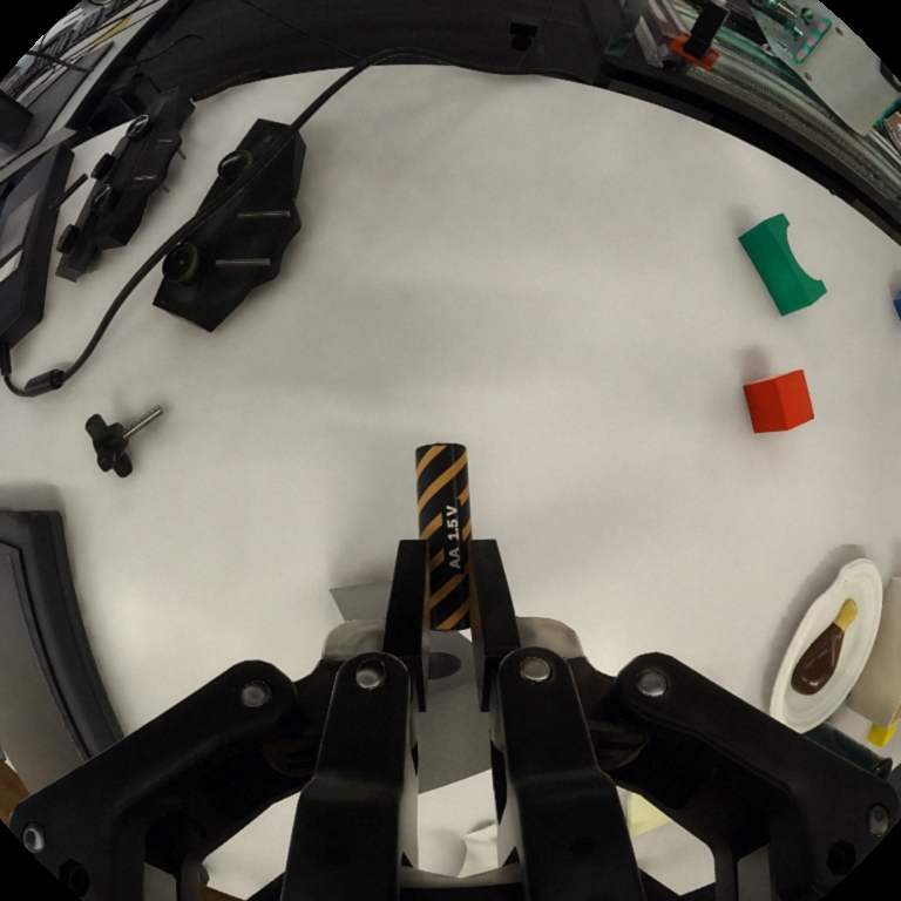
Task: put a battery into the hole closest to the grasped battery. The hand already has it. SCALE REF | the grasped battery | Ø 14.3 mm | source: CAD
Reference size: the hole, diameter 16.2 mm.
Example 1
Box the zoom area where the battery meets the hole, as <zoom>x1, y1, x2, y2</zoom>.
<zoom>300, 380, 610, 690</zoom>
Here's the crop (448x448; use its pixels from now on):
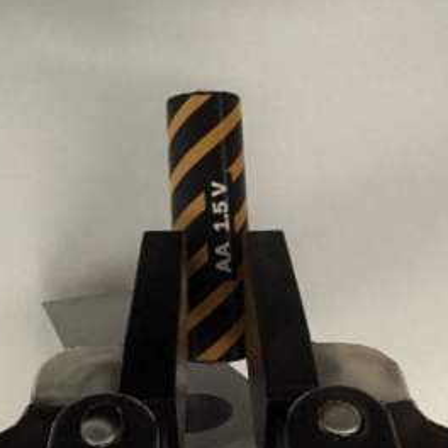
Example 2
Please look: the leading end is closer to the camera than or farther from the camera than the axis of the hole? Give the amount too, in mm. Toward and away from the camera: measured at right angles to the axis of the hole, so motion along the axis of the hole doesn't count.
closer, 2.5 mm
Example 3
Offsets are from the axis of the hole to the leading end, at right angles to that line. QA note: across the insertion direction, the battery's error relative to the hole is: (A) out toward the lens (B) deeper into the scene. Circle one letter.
A
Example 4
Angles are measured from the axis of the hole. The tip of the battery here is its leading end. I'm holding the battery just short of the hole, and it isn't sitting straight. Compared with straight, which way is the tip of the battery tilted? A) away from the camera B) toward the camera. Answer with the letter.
B
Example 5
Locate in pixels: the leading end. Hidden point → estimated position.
(217, 355)
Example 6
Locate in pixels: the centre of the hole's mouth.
(192, 412)
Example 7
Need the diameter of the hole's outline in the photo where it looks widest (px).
82 px
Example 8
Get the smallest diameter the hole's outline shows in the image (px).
39 px
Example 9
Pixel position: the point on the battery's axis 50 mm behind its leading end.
(202, 91)
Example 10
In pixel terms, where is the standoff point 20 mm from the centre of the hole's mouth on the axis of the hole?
(183, 321)
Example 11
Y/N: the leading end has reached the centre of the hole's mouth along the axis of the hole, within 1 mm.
no
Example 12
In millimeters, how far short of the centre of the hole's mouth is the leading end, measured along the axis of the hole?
13.5 mm
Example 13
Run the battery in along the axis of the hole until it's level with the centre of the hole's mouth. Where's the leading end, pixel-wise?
(221, 416)
